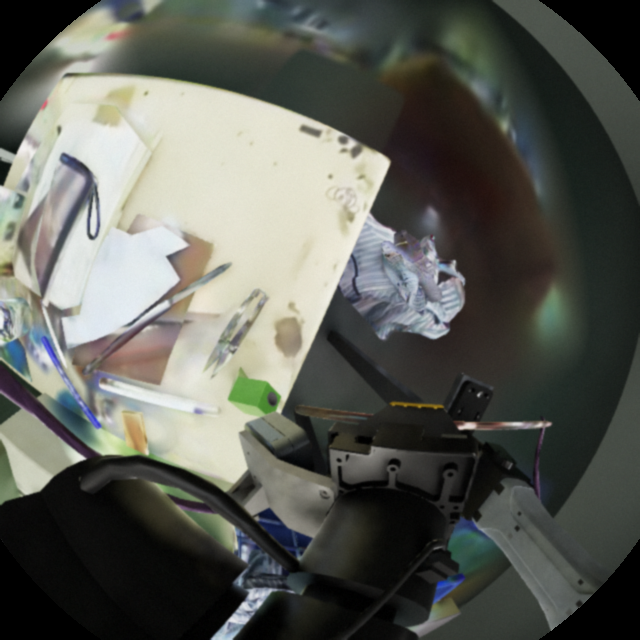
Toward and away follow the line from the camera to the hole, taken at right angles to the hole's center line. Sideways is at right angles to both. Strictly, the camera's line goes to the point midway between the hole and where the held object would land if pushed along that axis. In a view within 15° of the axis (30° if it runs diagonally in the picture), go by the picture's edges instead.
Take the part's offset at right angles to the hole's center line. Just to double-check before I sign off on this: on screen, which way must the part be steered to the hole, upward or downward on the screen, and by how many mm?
Upward, 5.2 mm
